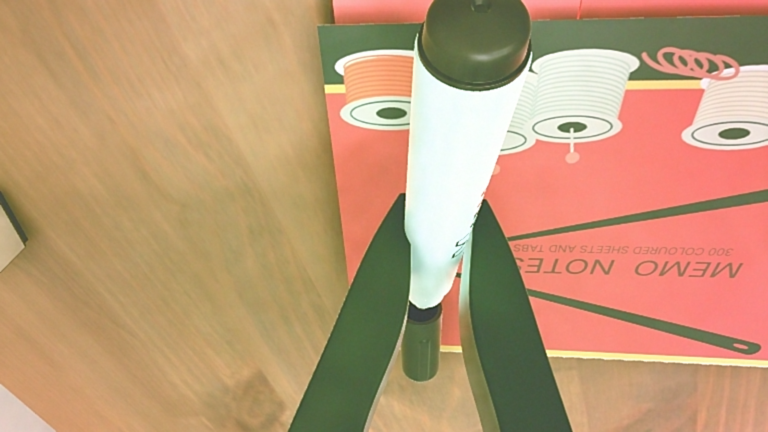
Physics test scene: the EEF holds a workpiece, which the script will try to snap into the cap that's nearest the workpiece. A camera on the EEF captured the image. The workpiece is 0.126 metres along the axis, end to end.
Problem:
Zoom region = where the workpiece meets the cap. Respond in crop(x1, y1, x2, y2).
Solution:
crop(360, 220, 490, 350)
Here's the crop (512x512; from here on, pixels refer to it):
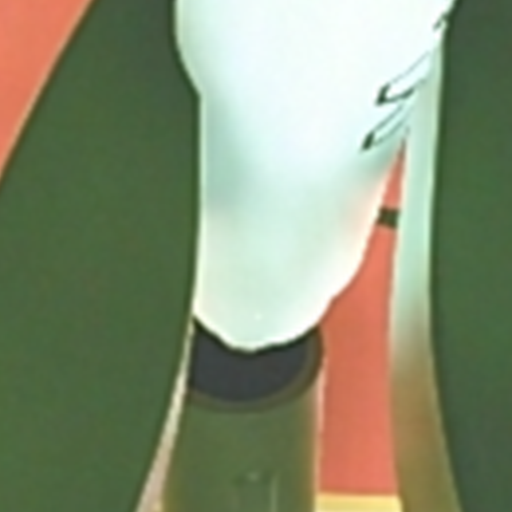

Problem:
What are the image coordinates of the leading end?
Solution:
(243, 332)

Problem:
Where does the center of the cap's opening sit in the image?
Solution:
(237, 345)

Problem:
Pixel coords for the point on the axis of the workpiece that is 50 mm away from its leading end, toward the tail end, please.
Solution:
(288, 112)

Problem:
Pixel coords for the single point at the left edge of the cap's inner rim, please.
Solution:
(166, 344)

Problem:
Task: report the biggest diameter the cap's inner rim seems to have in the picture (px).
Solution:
141 px

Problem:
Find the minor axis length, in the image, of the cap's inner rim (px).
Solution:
109 px

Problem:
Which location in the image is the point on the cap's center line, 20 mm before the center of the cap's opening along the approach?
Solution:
(237, 181)

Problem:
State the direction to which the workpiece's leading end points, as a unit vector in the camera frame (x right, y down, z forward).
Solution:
[0.01, 0.43, 0.90]

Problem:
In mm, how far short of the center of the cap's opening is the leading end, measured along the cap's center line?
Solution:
3.9 mm

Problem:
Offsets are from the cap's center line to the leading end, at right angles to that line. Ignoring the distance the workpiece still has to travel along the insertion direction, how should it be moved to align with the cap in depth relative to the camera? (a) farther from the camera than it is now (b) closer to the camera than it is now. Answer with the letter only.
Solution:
a

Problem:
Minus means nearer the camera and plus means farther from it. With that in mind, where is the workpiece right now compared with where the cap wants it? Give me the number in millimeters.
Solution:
-1.9 mm

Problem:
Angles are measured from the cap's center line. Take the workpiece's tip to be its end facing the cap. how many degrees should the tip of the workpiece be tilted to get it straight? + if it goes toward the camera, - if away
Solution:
+24.9°

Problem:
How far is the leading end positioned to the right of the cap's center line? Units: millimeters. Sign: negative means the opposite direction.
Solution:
0.5

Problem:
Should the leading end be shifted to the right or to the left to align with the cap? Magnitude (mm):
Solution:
left, 0.5 mm

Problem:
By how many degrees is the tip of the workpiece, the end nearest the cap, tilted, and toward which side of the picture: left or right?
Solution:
3.1° to the left

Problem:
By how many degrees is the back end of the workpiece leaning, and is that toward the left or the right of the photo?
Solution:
3.1°, toward the right.
